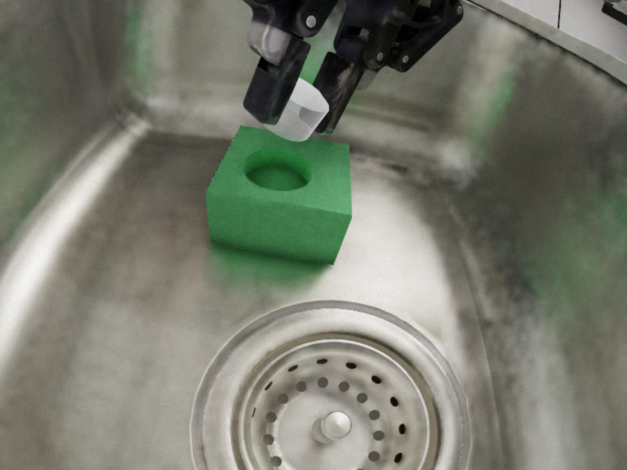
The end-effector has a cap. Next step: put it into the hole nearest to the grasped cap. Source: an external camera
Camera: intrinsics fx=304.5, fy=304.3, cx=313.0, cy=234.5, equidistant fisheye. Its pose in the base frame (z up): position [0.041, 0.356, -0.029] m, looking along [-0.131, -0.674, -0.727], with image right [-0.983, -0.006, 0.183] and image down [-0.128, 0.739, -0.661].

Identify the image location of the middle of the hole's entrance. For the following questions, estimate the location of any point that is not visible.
[278, 167]
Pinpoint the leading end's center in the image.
[282, 120]
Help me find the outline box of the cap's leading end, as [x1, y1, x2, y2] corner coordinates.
[254, 100, 309, 141]
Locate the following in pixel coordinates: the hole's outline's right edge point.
[313, 172]
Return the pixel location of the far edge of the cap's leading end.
[285, 106]
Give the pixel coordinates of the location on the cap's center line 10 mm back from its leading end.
[293, 104]
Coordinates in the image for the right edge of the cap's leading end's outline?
[309, 133]
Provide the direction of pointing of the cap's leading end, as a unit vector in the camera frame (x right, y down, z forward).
[-0.54, 0.53, 0.65]
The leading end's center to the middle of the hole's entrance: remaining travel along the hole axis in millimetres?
19 mm
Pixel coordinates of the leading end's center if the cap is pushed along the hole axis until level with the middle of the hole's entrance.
[278, 152]
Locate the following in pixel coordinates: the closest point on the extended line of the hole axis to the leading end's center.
[283, 133]
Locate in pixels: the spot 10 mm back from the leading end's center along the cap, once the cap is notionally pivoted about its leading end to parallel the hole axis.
[285, 101]
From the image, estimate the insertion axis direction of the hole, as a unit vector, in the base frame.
[0.00, 0.00, -1.00]
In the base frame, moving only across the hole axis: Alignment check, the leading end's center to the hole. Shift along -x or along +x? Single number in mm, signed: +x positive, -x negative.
-1
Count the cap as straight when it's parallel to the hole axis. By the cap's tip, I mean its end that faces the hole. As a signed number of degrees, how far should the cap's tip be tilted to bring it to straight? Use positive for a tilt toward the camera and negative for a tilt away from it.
+3°
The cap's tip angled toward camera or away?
away
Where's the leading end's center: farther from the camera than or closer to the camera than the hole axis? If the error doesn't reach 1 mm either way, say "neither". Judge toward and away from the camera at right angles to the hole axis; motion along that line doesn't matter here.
Farther
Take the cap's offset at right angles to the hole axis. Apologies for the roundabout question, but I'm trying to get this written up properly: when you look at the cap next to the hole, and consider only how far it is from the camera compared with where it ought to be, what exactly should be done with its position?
Move it closer to the camera
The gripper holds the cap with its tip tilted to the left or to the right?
The tip is tilted to the left.
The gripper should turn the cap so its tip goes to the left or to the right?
So the tip goes to the right.
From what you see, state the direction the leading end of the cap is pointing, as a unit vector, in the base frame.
[0.37, -0.04, -0.93]
